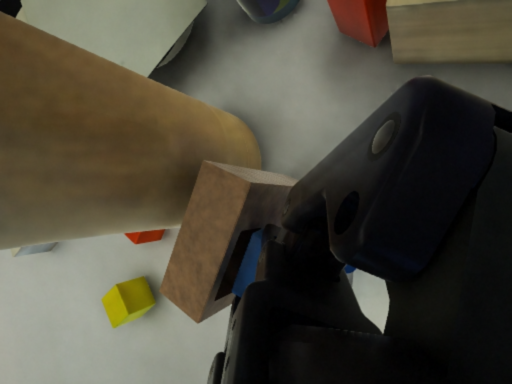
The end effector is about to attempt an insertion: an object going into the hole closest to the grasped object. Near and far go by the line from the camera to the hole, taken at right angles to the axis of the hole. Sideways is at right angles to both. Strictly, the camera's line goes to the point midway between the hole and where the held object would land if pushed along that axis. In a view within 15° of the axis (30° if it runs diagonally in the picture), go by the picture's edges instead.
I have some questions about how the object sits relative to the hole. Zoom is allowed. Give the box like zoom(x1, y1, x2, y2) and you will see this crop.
zoom(170, 190, 330, 350)
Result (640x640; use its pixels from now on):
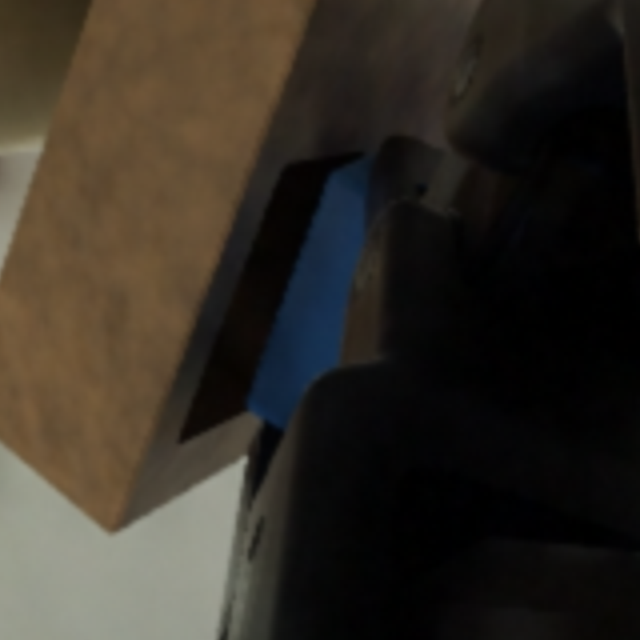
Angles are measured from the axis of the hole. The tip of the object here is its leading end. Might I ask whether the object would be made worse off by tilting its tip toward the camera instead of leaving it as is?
Yes
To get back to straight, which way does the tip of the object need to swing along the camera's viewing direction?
Away from the camera
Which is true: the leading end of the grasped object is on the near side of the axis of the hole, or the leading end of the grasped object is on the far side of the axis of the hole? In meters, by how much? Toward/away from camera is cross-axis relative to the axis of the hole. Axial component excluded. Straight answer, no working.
far side, 0.0017 m
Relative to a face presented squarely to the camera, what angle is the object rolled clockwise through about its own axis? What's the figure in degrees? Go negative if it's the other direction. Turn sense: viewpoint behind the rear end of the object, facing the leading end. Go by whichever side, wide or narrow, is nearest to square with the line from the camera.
-29.0
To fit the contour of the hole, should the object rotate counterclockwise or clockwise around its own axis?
clockwise
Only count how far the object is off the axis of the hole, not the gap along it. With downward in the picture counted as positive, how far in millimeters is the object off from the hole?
-4.6 mm
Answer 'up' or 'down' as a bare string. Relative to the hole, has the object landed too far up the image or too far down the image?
up
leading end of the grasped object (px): [315, 271]
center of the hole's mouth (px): [275, 292]
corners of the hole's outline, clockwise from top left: [281, 164], [369, 147], [270, 398], [173, 450]
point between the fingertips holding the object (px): [394, 315]
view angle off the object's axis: 72.6°
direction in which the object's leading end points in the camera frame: [-0.83, -0.41, 0.38]
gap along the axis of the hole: 0.0023 m
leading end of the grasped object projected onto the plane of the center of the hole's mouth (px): [300, 262]
